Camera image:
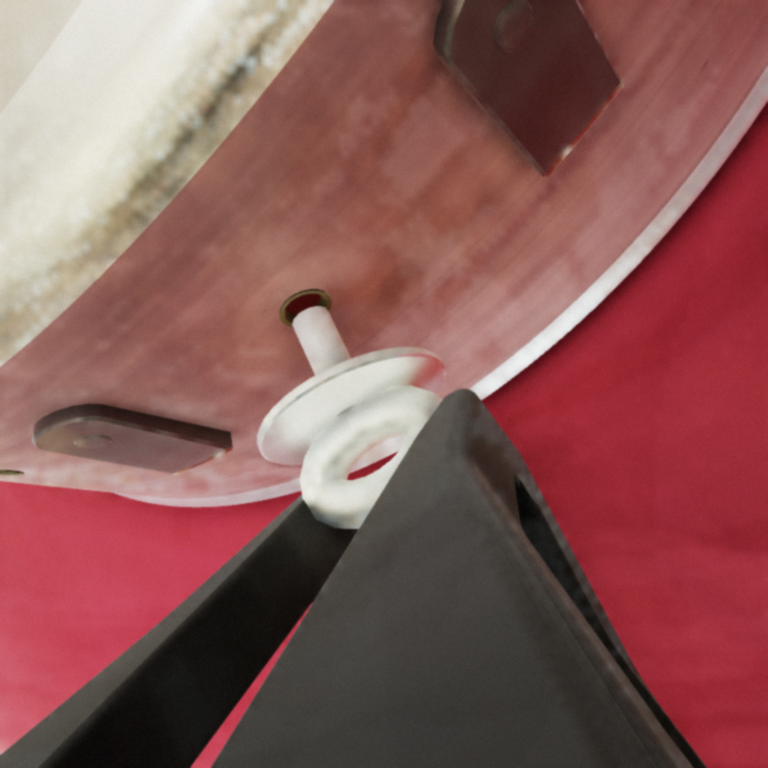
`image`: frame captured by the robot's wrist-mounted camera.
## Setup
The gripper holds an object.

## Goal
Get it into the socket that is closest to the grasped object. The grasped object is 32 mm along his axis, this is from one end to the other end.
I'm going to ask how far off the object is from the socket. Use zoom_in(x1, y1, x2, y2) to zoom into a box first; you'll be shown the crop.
zoom_in(230, 230, 520, 520)
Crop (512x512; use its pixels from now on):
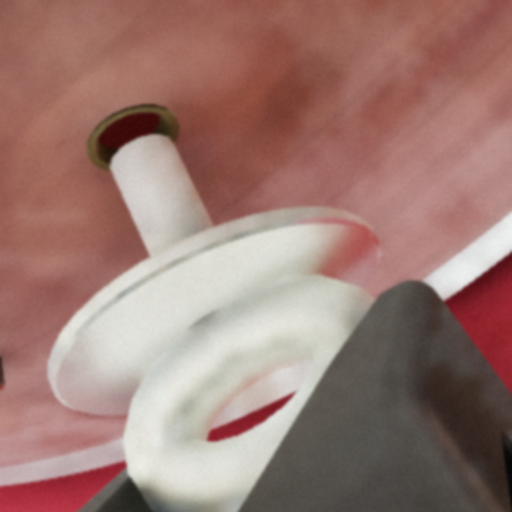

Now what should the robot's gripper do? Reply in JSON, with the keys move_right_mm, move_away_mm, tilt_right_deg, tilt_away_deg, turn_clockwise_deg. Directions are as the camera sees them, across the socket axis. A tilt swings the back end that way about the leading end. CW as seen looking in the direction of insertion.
{"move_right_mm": -0.1, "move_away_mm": -0.1, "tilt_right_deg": -2, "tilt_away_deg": -5, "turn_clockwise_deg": 0}

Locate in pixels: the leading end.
(142, 155)

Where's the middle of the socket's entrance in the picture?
(134, 140)

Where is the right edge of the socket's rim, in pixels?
(169, 126)

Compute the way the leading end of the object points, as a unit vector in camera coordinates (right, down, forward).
[-0.41, -0.82, 0.40]

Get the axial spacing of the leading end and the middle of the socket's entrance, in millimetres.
2 mm

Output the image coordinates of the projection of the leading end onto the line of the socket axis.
(140, 155)

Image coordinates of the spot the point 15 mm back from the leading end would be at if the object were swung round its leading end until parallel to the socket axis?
(204, 304)

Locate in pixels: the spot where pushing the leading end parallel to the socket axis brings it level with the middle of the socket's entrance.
(135, 140)
